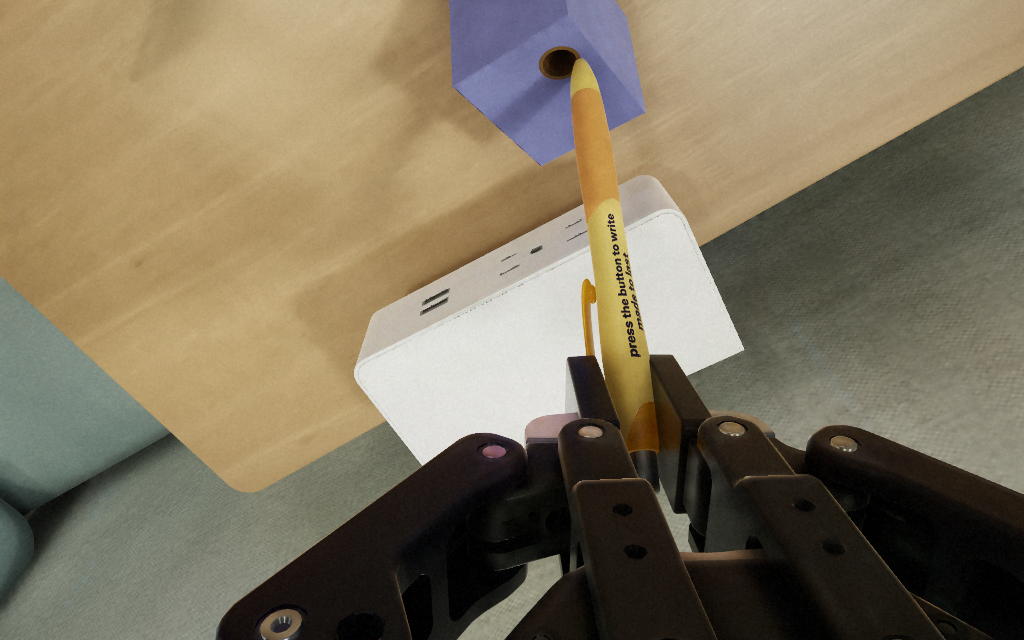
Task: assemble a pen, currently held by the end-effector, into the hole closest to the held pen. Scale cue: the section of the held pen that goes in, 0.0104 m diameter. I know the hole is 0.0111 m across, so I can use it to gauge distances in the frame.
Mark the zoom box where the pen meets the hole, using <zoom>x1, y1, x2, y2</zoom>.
<zoom>510, 20, 660, 170</zoom>
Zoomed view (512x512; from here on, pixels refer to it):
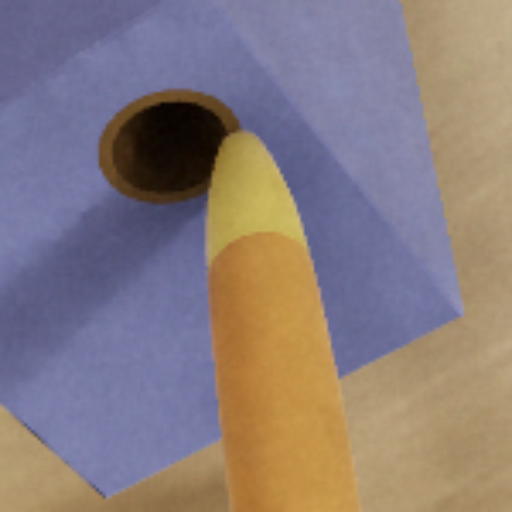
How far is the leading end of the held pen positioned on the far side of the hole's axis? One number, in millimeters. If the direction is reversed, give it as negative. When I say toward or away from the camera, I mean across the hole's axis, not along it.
-0.5
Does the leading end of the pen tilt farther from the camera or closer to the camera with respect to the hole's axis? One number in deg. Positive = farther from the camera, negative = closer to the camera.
2
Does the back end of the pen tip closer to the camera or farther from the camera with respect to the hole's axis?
Closer
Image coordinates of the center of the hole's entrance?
[170, 148]
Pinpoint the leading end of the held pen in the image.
[240, 146]
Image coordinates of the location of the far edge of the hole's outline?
[177, 192]
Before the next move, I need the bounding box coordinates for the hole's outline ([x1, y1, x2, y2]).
[112, 101, 228, 193]
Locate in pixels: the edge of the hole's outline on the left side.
[112, 159]
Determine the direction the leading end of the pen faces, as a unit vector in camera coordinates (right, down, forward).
[-0.06, -0.87, 0.48]
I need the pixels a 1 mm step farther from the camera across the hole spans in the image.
8.2
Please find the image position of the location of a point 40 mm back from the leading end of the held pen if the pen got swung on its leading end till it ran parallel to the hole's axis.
[291, 482]
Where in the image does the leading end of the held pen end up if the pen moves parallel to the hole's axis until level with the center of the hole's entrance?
[237, 130]
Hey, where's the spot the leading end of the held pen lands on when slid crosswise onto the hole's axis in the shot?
[172, 164]
